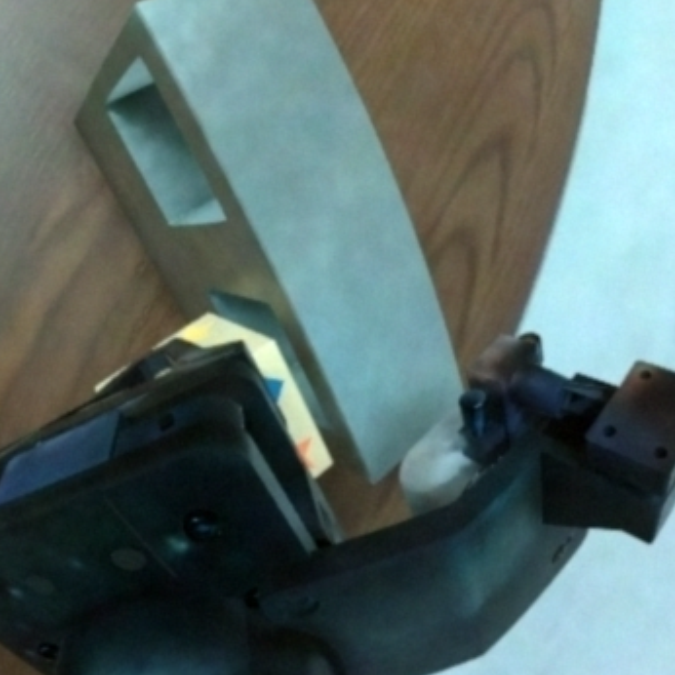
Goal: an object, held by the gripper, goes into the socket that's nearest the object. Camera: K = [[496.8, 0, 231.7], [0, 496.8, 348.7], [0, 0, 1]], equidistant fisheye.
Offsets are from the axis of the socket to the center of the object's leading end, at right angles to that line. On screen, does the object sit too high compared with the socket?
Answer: No
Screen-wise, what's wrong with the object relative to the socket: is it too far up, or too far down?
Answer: It's too far down on the screen.
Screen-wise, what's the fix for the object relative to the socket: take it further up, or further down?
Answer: Take it further up on the screen.
